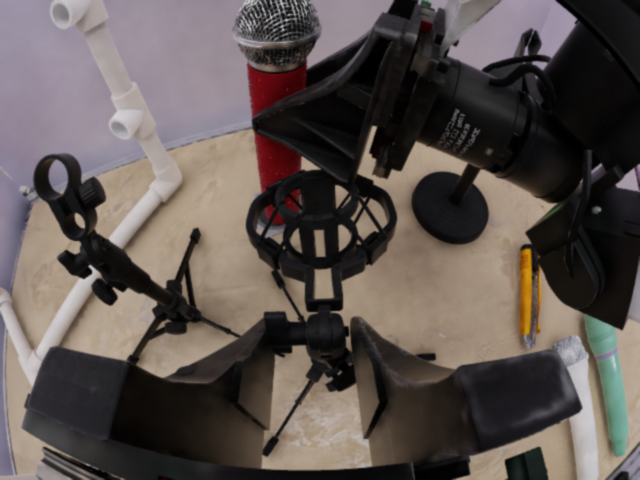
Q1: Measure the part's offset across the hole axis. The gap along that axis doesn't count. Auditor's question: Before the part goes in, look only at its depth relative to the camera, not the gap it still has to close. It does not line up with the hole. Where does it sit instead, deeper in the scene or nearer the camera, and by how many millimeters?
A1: Nearer the camera, 4.6 mm

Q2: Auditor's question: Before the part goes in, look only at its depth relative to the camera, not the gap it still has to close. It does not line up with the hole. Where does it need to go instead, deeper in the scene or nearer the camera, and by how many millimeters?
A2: Deeper in the scene, 4.6 mm

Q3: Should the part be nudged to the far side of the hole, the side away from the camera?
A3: Yes

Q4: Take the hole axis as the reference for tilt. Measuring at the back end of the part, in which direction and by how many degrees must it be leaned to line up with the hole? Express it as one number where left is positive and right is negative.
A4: +6°

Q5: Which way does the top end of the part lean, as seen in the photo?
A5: Right

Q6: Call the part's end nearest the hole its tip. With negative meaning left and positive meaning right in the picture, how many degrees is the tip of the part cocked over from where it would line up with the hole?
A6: -6°

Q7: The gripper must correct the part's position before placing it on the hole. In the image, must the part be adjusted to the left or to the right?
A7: To the left

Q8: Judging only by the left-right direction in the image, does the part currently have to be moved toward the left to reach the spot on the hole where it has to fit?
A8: Yes

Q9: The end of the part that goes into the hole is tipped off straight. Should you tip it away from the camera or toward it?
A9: toward
